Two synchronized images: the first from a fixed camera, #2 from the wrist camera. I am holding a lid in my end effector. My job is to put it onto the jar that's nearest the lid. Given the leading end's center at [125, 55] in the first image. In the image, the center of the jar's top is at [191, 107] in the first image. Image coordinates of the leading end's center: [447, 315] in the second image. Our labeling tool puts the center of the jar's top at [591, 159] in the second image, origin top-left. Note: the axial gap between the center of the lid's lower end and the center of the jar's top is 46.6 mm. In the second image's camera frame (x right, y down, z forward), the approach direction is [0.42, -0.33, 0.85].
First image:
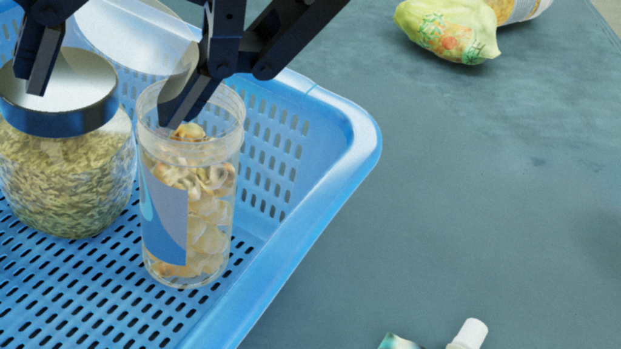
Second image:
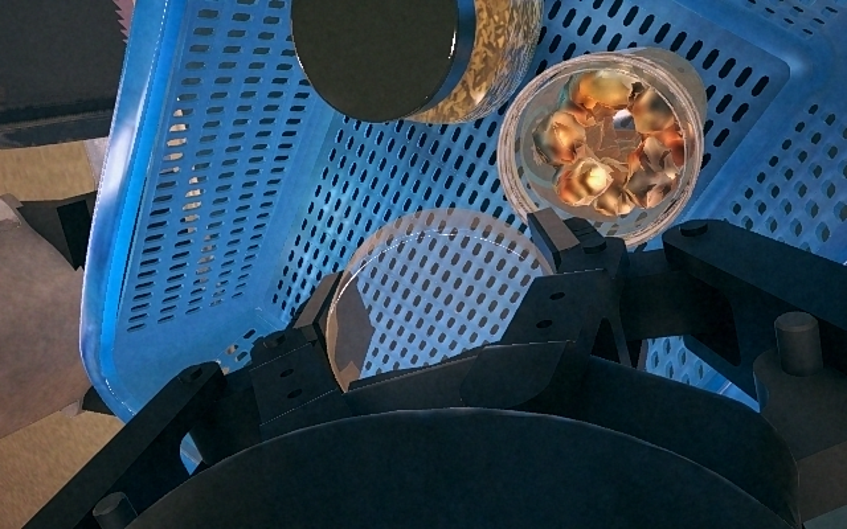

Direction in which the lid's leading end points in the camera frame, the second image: [0.03, -0.36, 0.93]
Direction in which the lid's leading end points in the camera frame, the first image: [-0.52, 0.61, 0.60]
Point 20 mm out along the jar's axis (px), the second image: [576, 174]
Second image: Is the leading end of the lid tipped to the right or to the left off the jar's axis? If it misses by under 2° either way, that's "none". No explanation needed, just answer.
Left
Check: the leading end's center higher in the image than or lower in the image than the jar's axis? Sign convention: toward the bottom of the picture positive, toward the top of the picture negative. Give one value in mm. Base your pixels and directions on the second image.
31.5
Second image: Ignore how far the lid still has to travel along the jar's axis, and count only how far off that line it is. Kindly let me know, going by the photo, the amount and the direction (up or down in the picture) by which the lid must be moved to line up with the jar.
Up, 31.5 mm
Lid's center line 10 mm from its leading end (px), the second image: [447, 334]
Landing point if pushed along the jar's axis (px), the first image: [128, 140]
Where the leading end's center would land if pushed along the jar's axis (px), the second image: [505, 255]
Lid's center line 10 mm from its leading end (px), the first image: [133, 38]
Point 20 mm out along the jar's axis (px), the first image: [192, 74]
